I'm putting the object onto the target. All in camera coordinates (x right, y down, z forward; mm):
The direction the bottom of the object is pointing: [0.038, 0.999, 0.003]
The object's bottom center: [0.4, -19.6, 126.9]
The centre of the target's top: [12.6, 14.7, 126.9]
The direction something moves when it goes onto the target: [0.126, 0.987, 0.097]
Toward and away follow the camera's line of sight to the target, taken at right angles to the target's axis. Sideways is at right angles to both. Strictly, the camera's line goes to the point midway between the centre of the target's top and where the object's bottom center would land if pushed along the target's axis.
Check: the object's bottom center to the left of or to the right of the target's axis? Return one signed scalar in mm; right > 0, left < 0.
-8
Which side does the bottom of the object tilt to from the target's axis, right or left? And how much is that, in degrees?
5° left
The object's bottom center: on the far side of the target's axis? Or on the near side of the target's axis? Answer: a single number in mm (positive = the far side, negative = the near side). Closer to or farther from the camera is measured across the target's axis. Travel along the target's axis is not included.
+3
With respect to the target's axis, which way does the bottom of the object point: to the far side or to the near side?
Near side
